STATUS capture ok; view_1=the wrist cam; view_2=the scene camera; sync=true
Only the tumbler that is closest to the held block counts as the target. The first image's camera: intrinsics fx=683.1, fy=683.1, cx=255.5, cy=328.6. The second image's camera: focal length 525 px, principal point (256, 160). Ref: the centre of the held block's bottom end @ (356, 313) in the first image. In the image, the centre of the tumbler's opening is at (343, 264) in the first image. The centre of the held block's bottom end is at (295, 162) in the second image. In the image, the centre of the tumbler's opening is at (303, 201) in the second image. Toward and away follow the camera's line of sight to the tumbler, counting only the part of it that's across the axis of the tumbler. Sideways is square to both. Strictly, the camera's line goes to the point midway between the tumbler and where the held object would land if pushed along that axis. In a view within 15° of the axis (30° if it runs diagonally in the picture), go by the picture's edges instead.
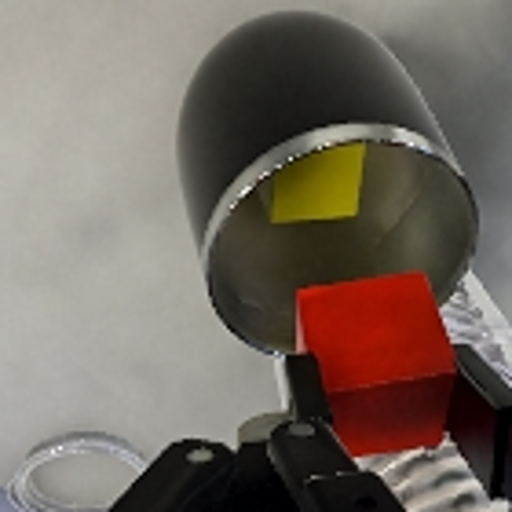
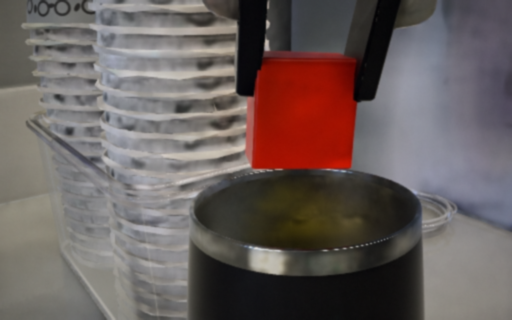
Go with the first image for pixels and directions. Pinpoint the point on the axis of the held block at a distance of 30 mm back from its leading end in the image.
(375, 402)
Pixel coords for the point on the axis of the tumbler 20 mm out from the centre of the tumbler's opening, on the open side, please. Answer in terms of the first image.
(361, 310)
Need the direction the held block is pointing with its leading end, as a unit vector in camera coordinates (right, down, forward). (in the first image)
[-0.07, -0.76, 0.64]
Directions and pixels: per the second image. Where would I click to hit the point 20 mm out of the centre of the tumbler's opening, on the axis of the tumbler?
(303, 146)
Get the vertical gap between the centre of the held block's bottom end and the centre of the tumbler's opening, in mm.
11.6 mm
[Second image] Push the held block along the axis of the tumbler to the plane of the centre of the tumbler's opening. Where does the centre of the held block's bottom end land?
(295, 193)
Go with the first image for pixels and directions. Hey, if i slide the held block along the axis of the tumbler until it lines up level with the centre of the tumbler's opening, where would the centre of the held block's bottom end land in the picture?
(346, 288)
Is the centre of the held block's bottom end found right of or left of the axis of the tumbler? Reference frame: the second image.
Left
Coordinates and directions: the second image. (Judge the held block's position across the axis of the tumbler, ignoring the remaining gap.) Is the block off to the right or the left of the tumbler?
It's off to the left.
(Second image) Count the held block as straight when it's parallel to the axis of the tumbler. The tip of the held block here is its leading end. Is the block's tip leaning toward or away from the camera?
It's leaning toward the camera.
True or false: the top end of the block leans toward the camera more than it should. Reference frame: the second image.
False
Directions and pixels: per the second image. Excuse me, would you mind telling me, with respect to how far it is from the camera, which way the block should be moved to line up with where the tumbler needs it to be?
Nearer the camera
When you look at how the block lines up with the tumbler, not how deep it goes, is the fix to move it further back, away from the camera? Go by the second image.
No
